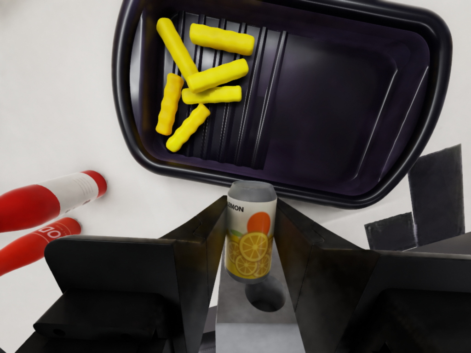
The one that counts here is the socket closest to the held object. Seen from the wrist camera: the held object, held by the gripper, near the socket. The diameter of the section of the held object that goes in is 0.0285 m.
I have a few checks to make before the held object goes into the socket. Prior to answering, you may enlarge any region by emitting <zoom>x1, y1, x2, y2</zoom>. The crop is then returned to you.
<zoom>140, 123, 370, 353</zoom>
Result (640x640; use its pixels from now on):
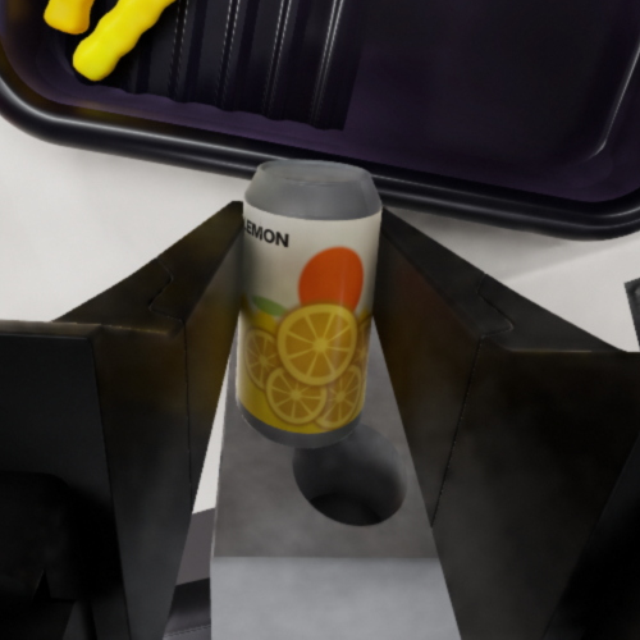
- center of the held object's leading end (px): (298, 401)
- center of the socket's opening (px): (348, 466)
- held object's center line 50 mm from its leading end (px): (312, 182)
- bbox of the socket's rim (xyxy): [292, 419, 407, 526]
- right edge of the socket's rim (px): (407, 476)
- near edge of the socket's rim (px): (348, 524)
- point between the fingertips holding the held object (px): (300, 225)
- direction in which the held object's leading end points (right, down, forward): [-0.05, 0.99, 0.15]
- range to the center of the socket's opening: 14.6 cm
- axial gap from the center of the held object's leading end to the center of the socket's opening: 28 mm
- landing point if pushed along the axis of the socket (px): (294, 498)

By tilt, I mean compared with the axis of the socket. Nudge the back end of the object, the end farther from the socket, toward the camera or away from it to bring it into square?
Toward the camera

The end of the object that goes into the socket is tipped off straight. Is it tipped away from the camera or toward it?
toward

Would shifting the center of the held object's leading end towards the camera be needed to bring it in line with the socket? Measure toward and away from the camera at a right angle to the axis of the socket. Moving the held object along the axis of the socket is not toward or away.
no

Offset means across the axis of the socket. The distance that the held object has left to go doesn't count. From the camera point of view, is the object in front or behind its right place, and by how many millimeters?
In front, 11 mm

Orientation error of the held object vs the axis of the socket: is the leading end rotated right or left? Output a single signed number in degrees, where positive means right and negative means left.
-0.5
